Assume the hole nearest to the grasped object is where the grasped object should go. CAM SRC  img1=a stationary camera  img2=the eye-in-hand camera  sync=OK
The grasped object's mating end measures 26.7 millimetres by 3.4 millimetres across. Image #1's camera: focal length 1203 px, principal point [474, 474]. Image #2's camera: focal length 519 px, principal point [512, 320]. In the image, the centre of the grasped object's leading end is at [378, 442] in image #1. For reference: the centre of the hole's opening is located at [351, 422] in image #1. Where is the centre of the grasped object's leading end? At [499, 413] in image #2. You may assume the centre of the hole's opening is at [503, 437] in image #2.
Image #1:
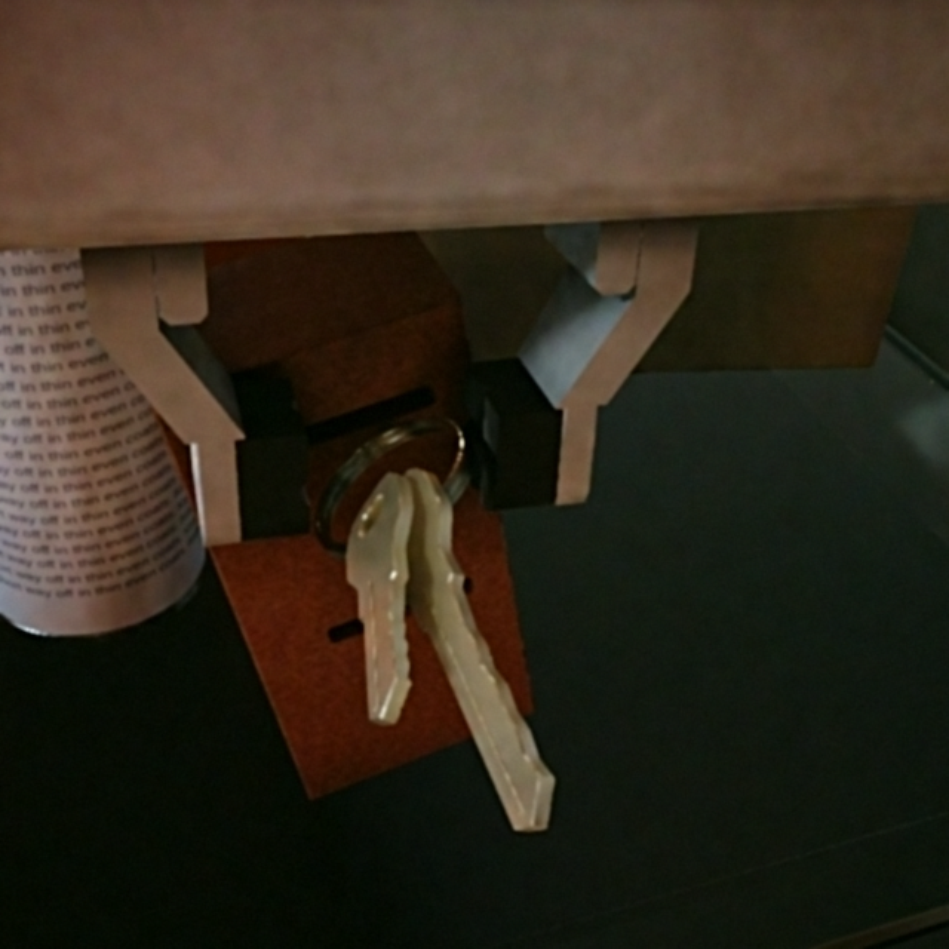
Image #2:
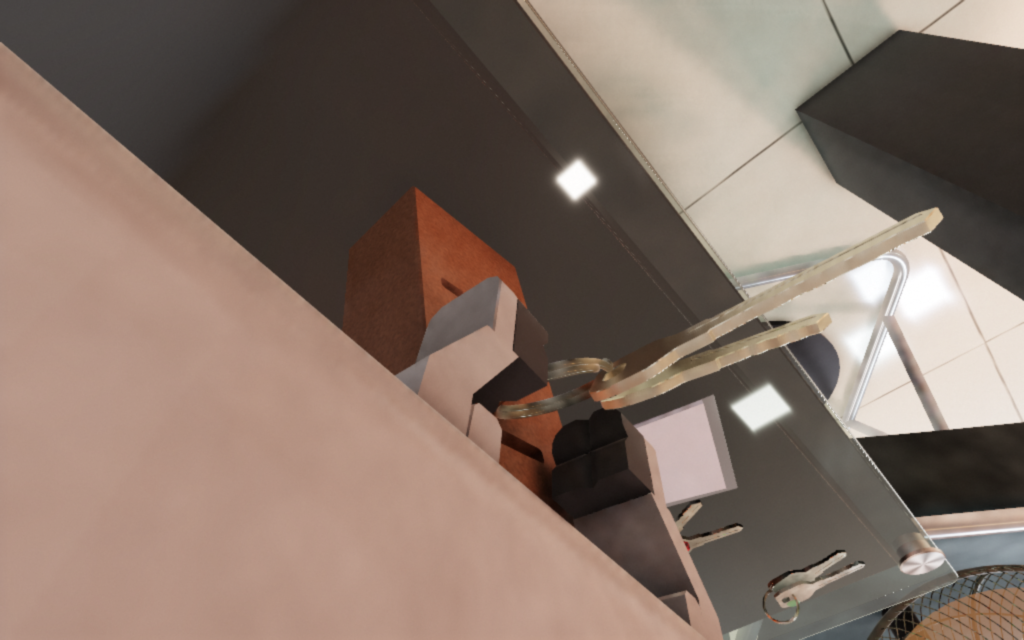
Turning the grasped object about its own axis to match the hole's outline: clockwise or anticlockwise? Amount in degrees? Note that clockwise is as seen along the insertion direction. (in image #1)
Clockwise, 21.0 degrees

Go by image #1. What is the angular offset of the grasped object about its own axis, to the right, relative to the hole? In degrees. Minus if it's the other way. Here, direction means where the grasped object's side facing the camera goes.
-21.0

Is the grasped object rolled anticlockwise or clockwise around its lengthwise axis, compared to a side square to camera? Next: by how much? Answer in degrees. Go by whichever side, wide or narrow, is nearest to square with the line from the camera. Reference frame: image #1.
Anticlockwise, 18.4 degrees

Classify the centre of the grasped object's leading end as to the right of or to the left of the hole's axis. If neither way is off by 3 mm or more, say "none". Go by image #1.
none

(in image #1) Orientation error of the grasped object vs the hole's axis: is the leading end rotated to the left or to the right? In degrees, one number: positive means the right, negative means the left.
4.7

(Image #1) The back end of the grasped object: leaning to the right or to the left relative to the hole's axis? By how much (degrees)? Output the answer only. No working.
Left, 4.7 degrees

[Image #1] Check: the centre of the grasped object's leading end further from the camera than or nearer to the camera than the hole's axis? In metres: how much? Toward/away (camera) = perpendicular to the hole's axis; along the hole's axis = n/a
Further, 0.0041 m

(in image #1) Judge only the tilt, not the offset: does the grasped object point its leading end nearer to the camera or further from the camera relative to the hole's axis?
Further

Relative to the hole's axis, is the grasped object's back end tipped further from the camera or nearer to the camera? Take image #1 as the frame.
Nearer

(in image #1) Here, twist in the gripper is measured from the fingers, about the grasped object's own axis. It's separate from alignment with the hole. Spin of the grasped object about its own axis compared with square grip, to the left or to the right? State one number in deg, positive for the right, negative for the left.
-34.1

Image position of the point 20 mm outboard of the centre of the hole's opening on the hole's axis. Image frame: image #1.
[389, 499]

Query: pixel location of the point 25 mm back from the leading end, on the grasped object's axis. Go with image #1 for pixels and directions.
[407, 530]

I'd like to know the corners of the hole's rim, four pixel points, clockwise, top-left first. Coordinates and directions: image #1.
[263, 441], [432, 383], [437, 404], [269, 461]

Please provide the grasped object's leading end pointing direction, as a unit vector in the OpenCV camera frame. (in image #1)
[-0.22, -0.51, 0.83]

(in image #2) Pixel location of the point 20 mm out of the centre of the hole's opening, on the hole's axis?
[576, 387]

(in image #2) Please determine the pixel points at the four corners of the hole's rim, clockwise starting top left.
[456, 406], [541, 449], [545, 464], [458, 422]

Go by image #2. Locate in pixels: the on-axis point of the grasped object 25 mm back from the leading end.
[602, 366]

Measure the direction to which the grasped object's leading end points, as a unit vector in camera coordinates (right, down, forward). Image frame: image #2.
[-0.82, 0.43, 0.39]

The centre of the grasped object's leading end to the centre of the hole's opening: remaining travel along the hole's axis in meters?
0.0023 m

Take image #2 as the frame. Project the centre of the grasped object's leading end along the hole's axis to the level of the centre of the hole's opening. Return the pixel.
[491, 418]

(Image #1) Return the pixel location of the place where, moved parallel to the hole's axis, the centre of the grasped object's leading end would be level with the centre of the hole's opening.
[374, 434]

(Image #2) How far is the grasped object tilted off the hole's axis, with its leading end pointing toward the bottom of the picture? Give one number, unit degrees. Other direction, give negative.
-9.5

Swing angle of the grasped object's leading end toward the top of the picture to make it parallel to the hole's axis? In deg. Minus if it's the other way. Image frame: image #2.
-9.5
